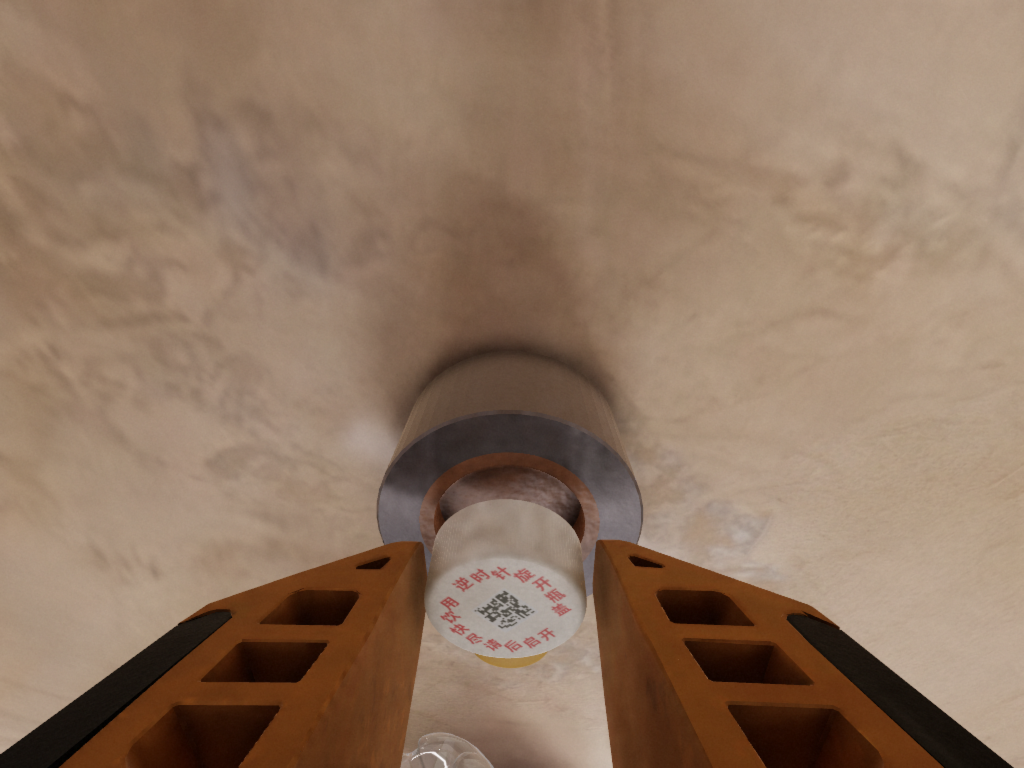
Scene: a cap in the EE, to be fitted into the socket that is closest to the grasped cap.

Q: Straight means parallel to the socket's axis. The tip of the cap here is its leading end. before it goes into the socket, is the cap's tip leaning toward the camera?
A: yes
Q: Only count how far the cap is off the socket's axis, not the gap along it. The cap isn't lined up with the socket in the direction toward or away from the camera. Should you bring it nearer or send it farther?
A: Farther
